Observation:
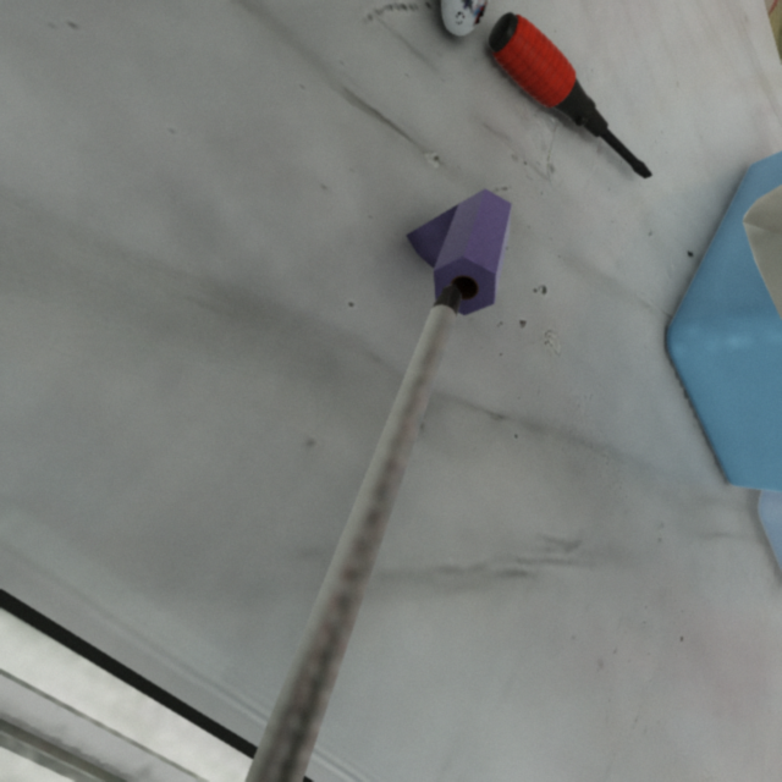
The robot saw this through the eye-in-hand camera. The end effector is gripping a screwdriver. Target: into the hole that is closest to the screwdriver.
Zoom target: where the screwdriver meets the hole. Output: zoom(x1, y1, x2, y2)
zoom(390, 260, 520, 390)
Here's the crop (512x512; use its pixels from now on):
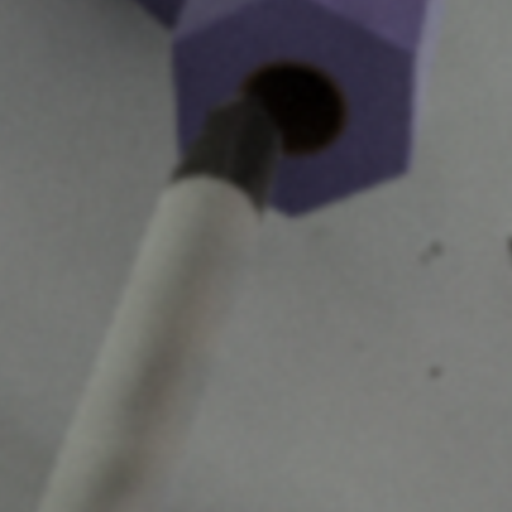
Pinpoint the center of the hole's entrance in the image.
(291, 109)
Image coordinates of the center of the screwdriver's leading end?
(251, 99)
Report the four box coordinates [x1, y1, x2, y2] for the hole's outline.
[240, 65, 342, 151]
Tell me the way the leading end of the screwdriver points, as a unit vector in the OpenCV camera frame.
[0.30, -0.72, 0.62]
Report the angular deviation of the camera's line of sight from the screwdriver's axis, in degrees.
36
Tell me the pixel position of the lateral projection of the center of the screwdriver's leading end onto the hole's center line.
(278, 151)
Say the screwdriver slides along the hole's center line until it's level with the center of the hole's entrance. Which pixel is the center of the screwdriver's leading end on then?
(264, 57)
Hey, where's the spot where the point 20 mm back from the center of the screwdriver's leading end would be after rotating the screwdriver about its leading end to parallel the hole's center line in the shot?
(184, 313)
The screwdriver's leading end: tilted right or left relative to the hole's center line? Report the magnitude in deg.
1 degree right
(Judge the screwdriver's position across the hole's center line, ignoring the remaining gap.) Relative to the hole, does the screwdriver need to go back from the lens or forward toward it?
Back from the lens, 3.3 mm.
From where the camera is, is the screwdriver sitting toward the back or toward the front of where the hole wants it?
front
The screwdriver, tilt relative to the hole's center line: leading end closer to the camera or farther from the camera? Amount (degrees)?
0 degrees
